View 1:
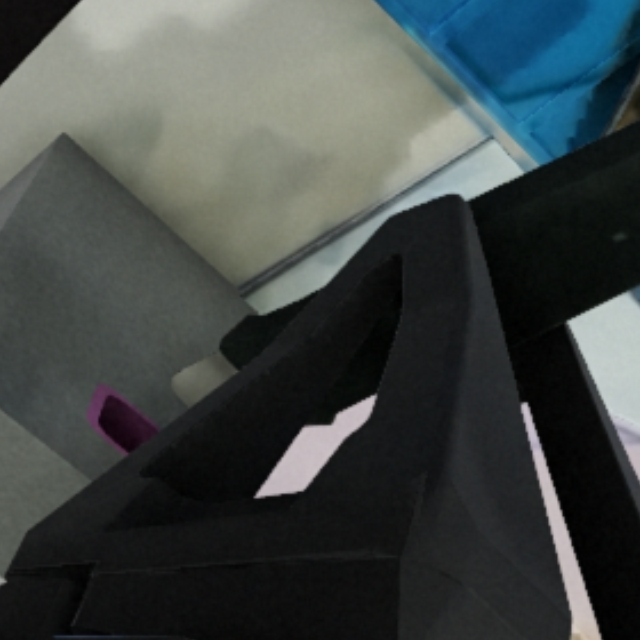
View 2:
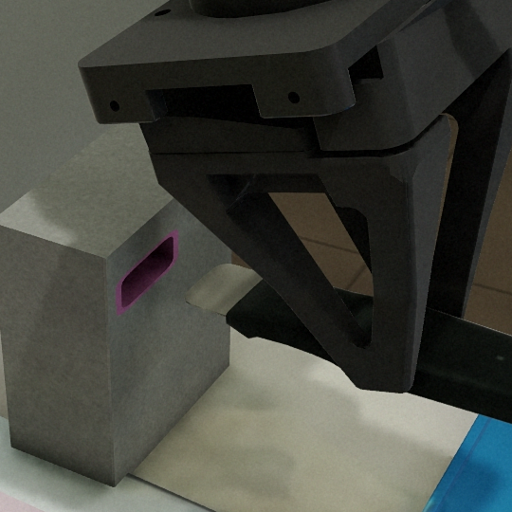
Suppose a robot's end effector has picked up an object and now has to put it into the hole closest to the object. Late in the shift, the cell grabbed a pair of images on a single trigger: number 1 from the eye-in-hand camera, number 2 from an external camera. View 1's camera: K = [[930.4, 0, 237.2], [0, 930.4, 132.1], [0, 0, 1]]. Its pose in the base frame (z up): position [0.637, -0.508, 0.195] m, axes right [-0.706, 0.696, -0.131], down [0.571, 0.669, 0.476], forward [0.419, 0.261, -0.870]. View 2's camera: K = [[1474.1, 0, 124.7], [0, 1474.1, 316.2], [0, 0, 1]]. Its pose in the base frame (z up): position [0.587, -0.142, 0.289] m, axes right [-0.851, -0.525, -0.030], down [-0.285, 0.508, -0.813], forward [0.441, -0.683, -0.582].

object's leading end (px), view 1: [197, 414]
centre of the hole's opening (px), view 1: [152, 448]
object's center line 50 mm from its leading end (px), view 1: [413, 311]
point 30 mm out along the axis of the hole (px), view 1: [258, 380]
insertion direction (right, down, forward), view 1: [-0.71, 0.57, 0.42]
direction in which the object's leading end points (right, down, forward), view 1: [-0.75, 0.48, 0.44]
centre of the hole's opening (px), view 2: [148, 271]
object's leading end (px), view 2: [199, 280]
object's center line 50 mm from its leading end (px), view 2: [363, 332]
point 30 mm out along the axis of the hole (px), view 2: [244, 302]
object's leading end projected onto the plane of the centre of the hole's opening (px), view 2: [151, 264]
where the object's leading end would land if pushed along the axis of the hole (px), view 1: [145, 448]
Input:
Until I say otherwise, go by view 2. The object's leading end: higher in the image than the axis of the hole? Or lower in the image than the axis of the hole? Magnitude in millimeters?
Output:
higher, 2.0 mm
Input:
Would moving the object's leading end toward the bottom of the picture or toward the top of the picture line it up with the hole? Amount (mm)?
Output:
down, 2.0 mm
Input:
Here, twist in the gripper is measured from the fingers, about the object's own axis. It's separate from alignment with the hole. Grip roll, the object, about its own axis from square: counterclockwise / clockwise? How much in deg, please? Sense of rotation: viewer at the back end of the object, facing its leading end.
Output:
counterclockwise, 1 degree
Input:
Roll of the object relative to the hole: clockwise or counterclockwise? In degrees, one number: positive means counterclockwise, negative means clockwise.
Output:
+2
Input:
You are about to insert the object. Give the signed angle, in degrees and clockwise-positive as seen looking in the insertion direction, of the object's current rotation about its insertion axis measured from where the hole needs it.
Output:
-2°
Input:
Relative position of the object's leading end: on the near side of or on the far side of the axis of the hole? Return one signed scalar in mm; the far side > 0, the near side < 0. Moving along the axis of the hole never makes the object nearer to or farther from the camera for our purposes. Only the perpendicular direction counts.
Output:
+0.6
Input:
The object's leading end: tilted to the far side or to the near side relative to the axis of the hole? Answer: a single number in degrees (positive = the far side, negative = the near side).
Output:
+6
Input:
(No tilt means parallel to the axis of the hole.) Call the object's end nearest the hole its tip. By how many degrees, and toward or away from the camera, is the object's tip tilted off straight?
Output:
6 degrees, away from the camera.
